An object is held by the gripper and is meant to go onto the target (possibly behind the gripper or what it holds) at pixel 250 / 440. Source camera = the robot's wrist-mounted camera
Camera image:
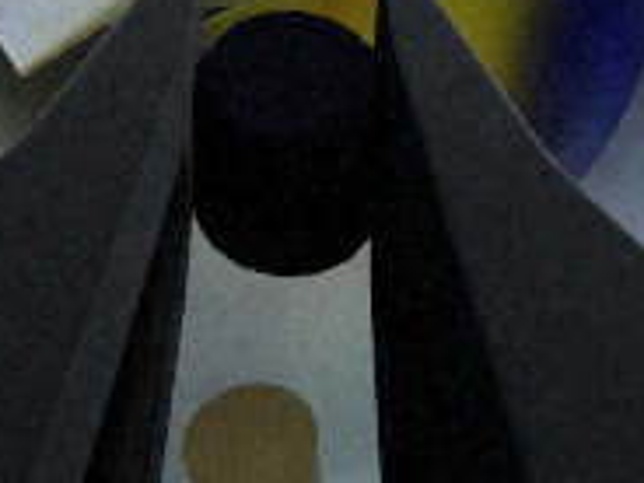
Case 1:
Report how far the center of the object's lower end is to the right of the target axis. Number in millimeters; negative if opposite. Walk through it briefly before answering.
Leading end at (285, 201), target at (250, 440)
Gap along the axis ≈ 21.1 mm
Pushed straight on, it lands at (318, 401)
Its miss has a component of 74.4 px right
Scale that way ≈ 11.92 px/mm
Offset = 74.4 / 11.92 = 6.2 mm
Answer: 6.2
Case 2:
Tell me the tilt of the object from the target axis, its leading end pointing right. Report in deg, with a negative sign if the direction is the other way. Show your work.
Leading end at (285, 201)
10 mm back along its center line: (290, 108)
If it were straight, that would be at (268, 97)
The difference has a component of 18.5 px right
At about 12.9 px/mm, that's 18.5 / 12.9 = 1.4 mm
Its tail end leans asin(1.4 / 10) = 8° that way, so its leading end points left
Answer: -8
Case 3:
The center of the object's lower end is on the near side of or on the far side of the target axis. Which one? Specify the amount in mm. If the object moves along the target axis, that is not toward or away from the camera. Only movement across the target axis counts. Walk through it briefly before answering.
Leading end at (285, 201), target at (250, 440)
Gap along the axis ≈ 21.1 mm
Pushed straight on, it lands at (318, 401)
Its miss has a component of 22.8 px to the far side
Scale that way ≈ 10.05 px/mm
Offset = 22.8 / 10.05 = 2.3 mm
Answer: 2.3 mm to the far side
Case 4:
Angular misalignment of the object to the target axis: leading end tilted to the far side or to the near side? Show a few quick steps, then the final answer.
Leading end at (285, 201)
10 mm back along its center line: (290, 108)
If it were straight, that would be at (268, 97)
The difference has a component of 12.8 px to the near side
At about 8.16 px/mm, that's 12.8 / 8.16 = 1.6 mm
Its tail end leans asin(1.6 / 10) = 9° that way, so its leading end points to the far side
Answer: far side
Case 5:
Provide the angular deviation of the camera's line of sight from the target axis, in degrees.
42
